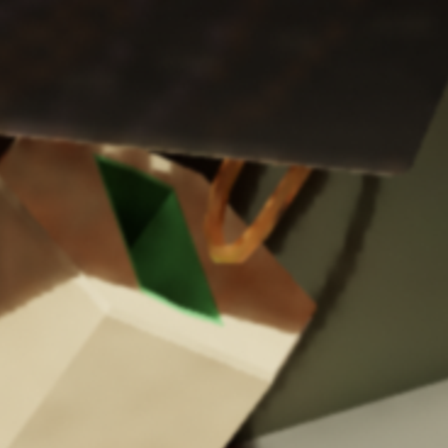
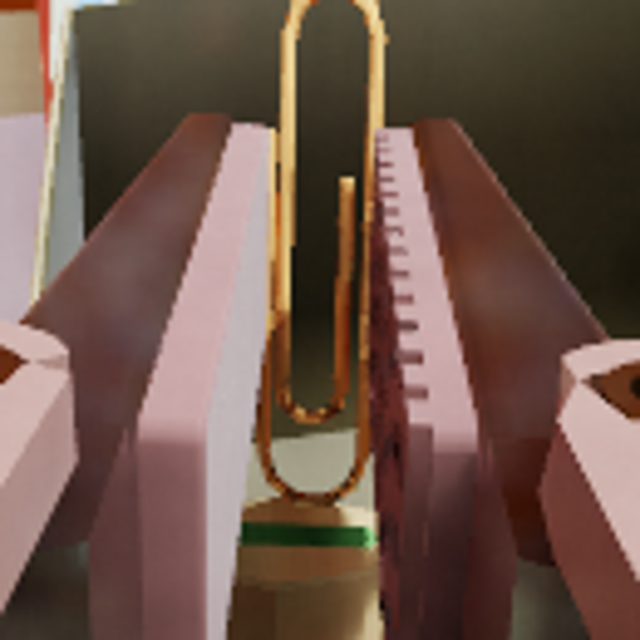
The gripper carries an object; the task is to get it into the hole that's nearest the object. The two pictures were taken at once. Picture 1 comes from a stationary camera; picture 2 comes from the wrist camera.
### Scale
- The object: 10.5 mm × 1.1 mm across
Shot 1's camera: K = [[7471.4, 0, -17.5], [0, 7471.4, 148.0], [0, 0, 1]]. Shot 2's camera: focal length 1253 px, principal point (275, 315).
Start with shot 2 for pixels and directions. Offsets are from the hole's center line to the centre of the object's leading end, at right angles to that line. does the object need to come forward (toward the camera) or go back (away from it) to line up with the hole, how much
forward, 2.3 mm

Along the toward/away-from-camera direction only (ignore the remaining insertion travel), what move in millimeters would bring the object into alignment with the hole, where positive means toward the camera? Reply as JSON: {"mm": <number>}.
{"mm": 2.3}

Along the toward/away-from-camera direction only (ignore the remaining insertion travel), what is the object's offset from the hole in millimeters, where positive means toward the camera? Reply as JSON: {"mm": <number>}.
{"mm": -2.3}

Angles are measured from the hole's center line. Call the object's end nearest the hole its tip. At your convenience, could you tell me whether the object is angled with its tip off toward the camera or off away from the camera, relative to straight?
Away

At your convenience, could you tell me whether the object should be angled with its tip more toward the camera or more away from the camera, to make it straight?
Toward

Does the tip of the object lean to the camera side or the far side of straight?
It leans to the far side, by 3°.

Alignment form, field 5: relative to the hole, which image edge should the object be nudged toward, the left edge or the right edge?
Left edge

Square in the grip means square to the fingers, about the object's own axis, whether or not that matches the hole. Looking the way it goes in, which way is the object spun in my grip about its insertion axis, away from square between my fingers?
Clockwise

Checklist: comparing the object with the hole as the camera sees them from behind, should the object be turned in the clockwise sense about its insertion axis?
No

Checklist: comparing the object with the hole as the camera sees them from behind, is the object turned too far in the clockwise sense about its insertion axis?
Yes
